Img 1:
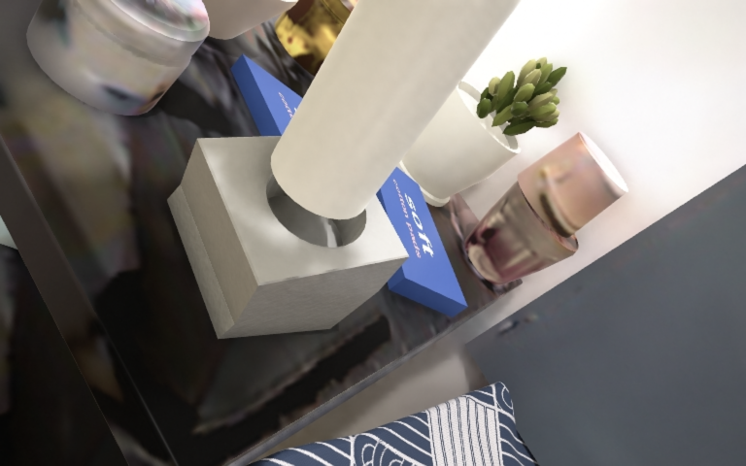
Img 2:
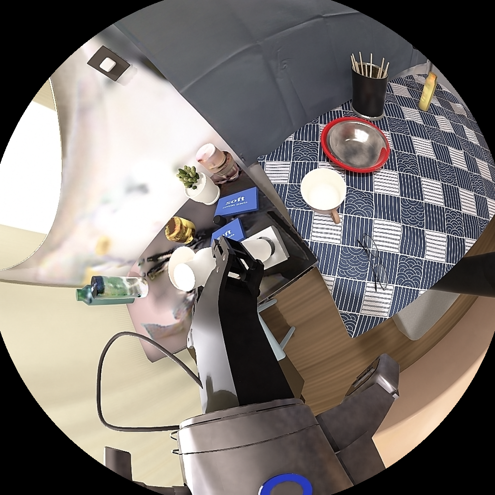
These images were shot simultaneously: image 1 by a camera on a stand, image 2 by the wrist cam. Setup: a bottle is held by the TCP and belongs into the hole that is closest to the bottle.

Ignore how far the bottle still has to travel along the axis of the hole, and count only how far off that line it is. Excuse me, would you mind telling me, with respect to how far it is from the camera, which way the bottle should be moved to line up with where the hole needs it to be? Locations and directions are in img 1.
Nearer the camera
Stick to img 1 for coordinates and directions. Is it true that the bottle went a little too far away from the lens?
Yes
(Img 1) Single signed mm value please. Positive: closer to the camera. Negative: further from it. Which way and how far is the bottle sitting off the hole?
-3
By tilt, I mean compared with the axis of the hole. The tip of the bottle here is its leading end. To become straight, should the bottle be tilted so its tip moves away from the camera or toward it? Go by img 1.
It should be tilted so its tip moves away from the camera.
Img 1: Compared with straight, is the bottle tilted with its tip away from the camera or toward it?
It's tilted with its tip toward the camera.
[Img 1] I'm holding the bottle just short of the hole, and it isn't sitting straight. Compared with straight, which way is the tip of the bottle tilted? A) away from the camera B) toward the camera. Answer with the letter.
B
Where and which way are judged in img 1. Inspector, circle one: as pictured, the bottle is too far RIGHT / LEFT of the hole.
Left
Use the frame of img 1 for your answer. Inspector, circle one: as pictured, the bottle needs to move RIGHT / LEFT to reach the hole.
Right
